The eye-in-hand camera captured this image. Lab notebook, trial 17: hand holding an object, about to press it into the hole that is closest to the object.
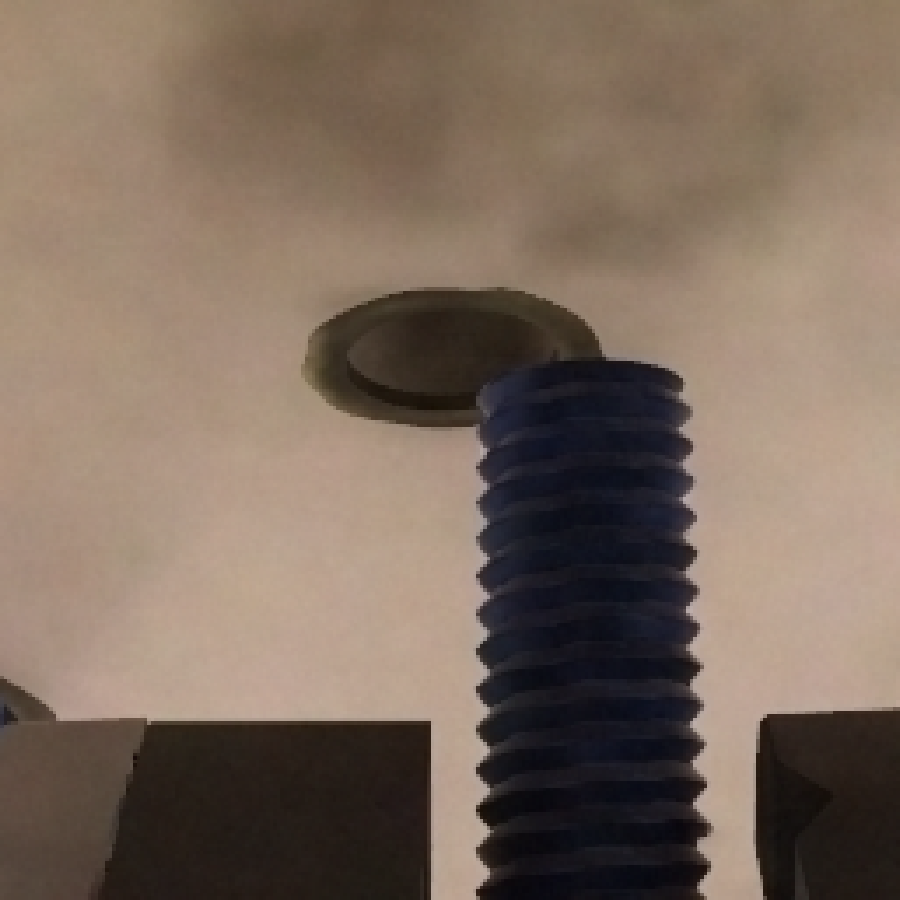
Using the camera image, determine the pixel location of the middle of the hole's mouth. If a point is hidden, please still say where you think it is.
[452, 361]
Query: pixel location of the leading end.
[584, 388]
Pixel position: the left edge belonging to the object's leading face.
[476, 391]
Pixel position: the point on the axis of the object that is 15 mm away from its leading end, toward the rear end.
[595, 826]
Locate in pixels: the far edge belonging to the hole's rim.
[456, 410]
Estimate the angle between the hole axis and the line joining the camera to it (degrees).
63°
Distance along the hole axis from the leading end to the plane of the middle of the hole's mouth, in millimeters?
5.1 mm
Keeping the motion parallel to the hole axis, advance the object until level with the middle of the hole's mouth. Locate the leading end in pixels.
[576, 267]
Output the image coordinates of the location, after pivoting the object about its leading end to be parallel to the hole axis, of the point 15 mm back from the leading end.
[611, 805]
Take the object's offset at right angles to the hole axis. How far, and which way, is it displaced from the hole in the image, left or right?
5.2 mm right
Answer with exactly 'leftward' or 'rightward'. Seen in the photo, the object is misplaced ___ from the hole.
rightward
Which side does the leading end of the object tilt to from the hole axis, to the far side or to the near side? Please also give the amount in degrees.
Near side, 11°
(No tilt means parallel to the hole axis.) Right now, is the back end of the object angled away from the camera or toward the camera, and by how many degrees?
Away from the camera, 11 degrees
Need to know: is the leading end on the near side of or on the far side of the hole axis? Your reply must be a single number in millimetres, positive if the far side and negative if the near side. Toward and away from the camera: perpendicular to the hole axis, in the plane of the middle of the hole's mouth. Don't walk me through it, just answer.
-7.3
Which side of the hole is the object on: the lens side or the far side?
the lens side
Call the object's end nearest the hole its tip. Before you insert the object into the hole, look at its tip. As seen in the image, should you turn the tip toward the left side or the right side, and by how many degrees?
The left side, 2 degrees
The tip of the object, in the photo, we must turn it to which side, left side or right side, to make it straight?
left
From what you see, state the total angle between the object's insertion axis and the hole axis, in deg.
11°
